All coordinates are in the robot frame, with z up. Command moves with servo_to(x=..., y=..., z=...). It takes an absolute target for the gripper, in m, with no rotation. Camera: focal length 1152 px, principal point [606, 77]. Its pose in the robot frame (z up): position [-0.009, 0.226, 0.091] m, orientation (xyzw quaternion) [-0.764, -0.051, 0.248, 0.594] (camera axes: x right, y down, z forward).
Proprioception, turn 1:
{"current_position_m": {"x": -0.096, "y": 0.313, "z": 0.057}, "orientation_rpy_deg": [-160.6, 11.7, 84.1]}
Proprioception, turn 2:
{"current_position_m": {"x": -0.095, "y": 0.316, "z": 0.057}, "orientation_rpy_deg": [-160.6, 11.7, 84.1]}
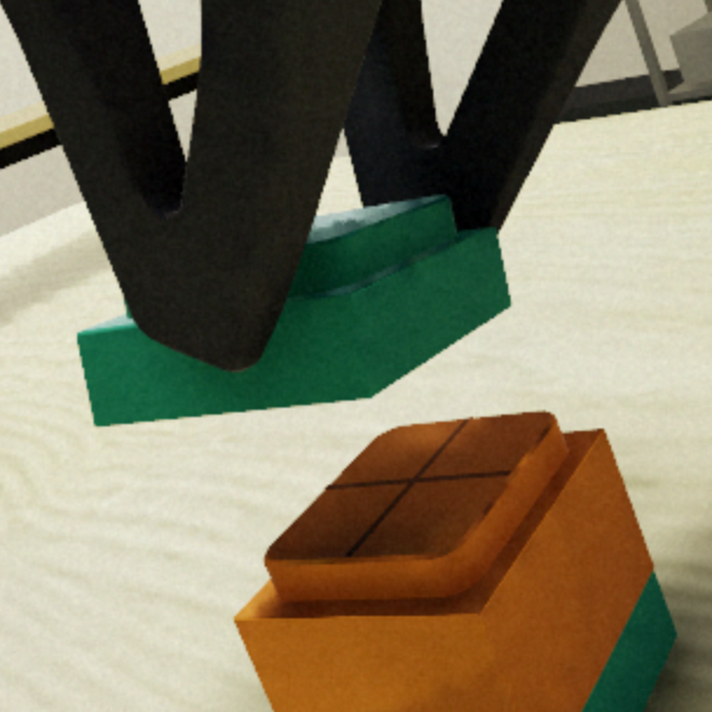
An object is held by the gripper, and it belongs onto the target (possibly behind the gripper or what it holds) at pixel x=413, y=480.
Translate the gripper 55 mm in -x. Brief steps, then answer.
Now at {"x": -0.095, "y": 0.316, "z": 0.057}
Move by {"x": -0.055, "y": 0.000, "z": 0.000}
x: -0.095 - 0.055 = -0.150
y: 0.316 + 0.000 = 0.316
z: 0.057 + 0.000 = 0.057
=> servo_to(x=-0.150, y=0.316, z=0.057)

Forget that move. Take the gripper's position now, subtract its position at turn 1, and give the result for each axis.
{"x": 0.001, "y": 0.003, "z": 0.000}

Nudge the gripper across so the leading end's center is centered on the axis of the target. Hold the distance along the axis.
servo_to(x=-0.093, y=0.320, z=0.057)
